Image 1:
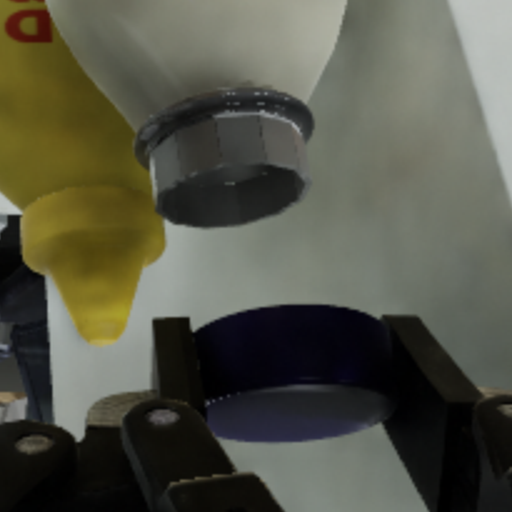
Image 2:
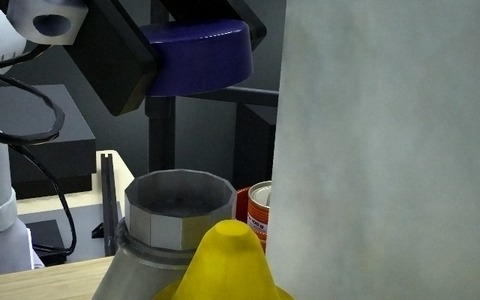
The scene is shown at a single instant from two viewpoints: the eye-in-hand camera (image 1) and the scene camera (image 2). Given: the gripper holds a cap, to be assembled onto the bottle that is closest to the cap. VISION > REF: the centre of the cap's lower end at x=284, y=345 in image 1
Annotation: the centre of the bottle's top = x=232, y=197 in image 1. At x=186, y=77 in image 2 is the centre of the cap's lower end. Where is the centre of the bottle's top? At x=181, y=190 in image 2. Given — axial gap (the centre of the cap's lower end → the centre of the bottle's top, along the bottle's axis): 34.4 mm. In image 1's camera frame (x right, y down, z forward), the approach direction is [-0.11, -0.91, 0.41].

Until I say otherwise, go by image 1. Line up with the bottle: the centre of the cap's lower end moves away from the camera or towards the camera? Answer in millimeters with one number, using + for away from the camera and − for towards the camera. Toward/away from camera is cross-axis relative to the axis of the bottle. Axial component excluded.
2.7
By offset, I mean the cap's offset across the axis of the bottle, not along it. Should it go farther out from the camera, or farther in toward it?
Farther out from the camera, 2.7 mm.
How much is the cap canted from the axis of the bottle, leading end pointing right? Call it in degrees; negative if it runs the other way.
4.0
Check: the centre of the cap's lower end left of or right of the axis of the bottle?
right
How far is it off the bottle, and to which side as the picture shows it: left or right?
5.3 mm to the right
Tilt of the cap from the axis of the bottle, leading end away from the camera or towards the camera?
away
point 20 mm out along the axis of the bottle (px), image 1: x=247, y=284
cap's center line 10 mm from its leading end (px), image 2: x=181, y=43
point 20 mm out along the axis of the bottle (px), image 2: x=182, y=129
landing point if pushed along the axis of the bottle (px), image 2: x=183, y=182
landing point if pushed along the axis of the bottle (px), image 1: x=256, y=188
